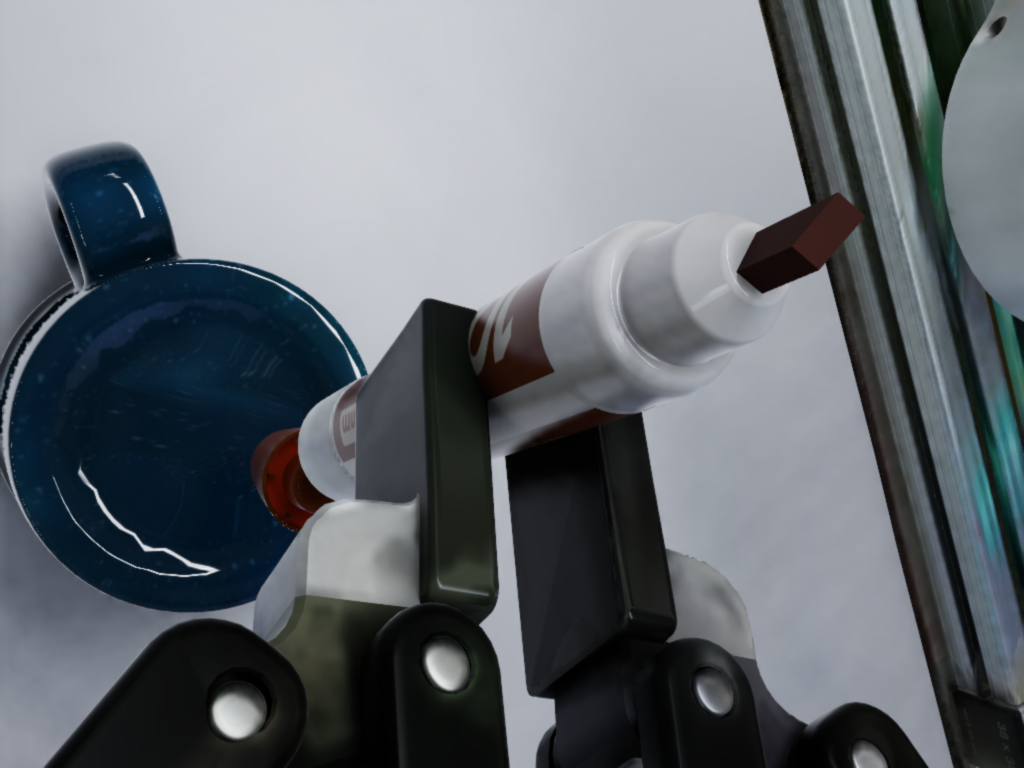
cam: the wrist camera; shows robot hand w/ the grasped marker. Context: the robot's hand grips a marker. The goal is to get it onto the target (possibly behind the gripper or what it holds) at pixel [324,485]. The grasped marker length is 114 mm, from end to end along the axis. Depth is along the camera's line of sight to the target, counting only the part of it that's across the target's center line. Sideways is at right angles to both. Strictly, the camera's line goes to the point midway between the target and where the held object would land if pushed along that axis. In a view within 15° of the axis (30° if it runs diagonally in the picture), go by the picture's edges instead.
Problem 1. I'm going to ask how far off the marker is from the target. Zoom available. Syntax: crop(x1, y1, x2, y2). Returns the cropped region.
crop(210, 290, 470, 550)
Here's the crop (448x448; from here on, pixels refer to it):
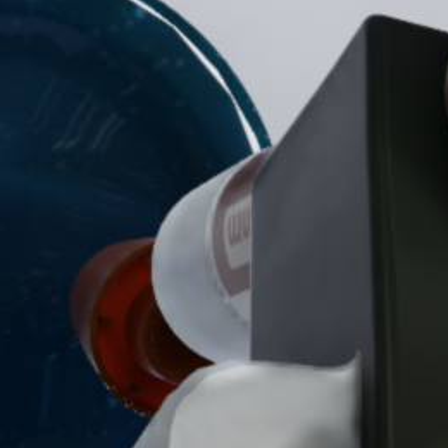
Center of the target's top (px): [197, 336]
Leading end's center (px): [244, 272]
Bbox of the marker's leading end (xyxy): [149, 177, 334, 369]
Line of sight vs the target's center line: 16 deg
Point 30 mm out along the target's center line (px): [287, 379]
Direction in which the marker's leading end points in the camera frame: [-0.45, 0.20, 0.87]
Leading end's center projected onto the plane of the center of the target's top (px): [213, 262]
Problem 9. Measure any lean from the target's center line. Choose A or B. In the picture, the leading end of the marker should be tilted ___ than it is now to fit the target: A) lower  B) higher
B
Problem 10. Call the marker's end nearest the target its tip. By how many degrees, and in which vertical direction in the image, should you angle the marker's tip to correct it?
14° up
